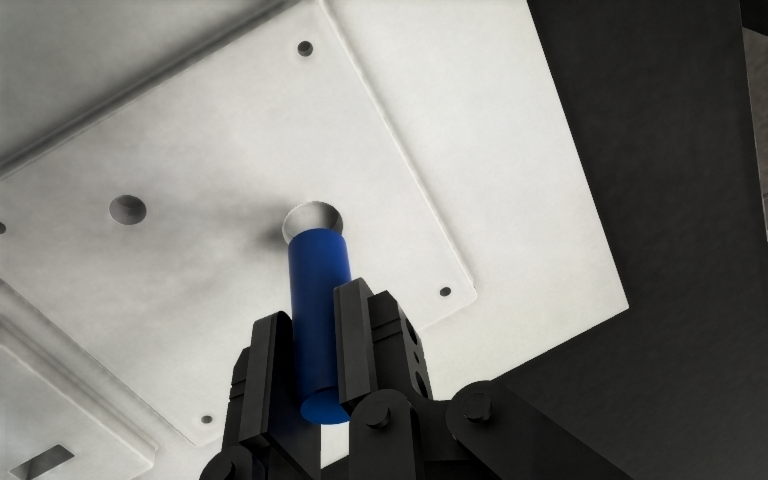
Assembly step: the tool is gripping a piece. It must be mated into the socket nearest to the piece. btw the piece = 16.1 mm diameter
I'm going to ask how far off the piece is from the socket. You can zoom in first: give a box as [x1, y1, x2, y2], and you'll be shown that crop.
[200, 120, 510, 430]
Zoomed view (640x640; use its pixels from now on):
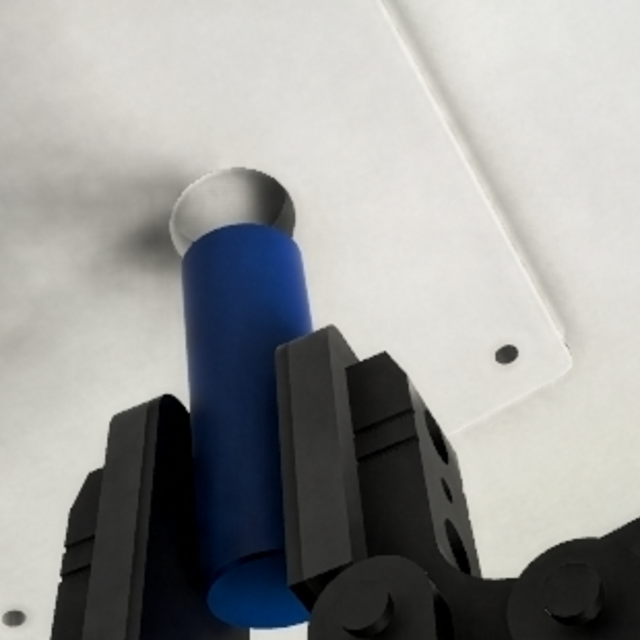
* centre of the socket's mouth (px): [233, 223]
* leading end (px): [242, 264]
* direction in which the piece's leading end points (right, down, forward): [-0.15, -0.71, 0.69]
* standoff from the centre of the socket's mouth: 10 mm
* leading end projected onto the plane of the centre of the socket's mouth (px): [232, 225]

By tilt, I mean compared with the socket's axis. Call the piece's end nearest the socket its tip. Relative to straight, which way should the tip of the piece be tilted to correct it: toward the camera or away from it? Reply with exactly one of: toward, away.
away

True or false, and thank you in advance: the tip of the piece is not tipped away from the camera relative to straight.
True

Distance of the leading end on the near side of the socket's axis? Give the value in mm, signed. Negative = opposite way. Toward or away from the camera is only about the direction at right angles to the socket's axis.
0

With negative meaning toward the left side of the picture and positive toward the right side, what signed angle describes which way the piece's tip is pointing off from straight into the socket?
+6°
